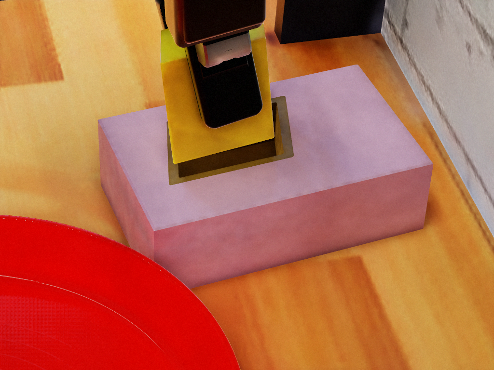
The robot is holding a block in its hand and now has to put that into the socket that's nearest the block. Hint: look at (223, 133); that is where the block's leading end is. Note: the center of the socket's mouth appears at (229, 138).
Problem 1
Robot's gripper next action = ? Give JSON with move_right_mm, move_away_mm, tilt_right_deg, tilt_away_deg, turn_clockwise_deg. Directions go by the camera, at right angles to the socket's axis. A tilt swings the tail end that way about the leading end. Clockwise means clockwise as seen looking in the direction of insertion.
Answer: {"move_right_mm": 2.4, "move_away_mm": 1.9, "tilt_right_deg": 7, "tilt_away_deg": -11, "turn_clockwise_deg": 0}
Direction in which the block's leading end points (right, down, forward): [0.09, 0.86, 0.50]
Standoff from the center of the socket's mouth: 4.0 mm
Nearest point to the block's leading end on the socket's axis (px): (229, 130)
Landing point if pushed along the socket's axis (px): (222, 141)
